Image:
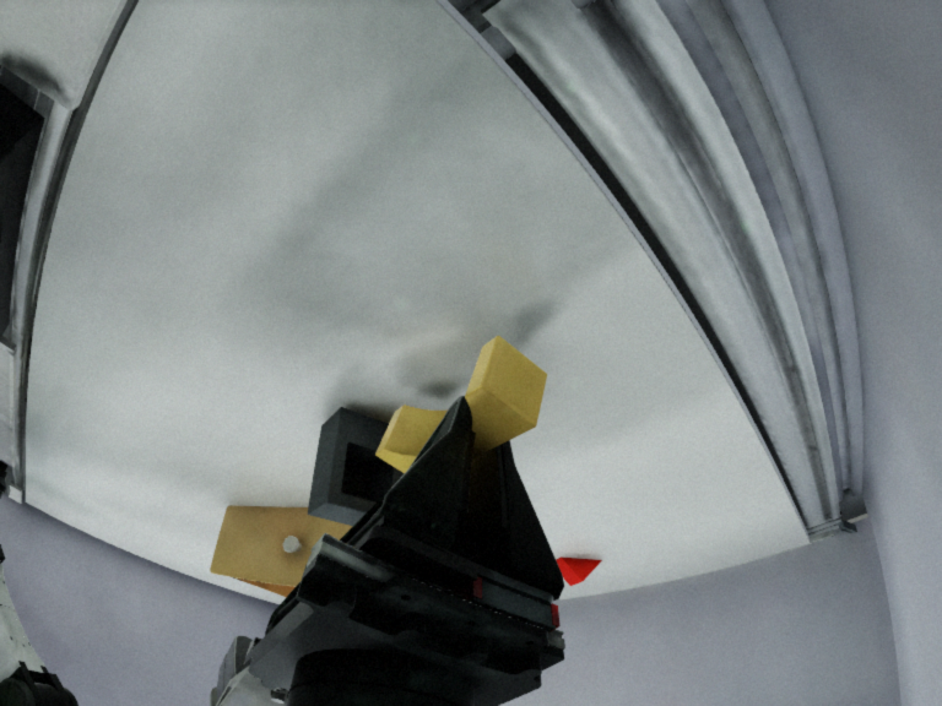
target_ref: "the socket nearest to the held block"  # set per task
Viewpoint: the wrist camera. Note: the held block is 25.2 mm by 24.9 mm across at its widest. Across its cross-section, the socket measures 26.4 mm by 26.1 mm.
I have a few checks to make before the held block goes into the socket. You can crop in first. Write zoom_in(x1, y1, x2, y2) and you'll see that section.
zoom_in(250, 260, 560, 570)
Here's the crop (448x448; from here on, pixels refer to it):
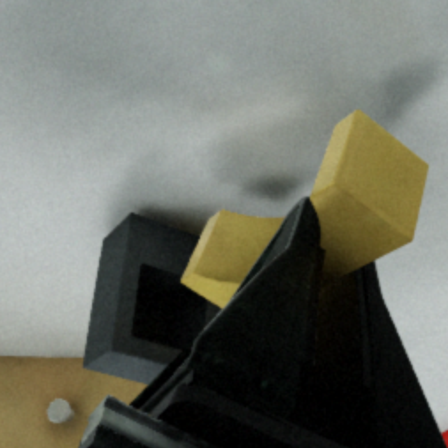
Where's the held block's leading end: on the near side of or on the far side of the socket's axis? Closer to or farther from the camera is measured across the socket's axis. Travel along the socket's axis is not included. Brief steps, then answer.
Leading end at (226, 270), socket at (171, 309)
Gap along the axis ≈ 25.8 mm
Pushed straight in, it lands at (187, 295)
Its miss has a component of 21.5 px to the far side
Scale that way ≈ 2.47 px/mm
Offset = 21.5 / 2.47 = 8.7 mm
So: far side
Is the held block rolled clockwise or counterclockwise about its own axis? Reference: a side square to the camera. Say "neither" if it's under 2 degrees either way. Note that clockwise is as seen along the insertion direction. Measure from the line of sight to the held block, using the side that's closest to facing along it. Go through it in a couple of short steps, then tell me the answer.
Across its leading end, its midline runs from (193, 249) to (257, 291)
Square to the camera, that would run from (205, 236) to (247, 304)
So it's rolled about 31° counterclockwise
So: counterclockwise
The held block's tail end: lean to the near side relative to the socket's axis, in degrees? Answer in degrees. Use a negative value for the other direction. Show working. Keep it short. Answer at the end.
If it were straight, the held block would be seen about 37° from end-on
It's seen about 35° from end-on
Its tail end leans 37 - 35 = 2° to the near side, so its leading end points to the far side
So: 2
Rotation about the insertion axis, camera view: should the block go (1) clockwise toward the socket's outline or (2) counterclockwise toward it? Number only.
2
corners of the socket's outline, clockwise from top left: (141, 262), (208, 284), (202, 355), (131, 336)
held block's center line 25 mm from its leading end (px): (269, 244)
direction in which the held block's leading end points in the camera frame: [-0.59, 0.44, 0.67]
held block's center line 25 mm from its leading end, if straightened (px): (270, 242)
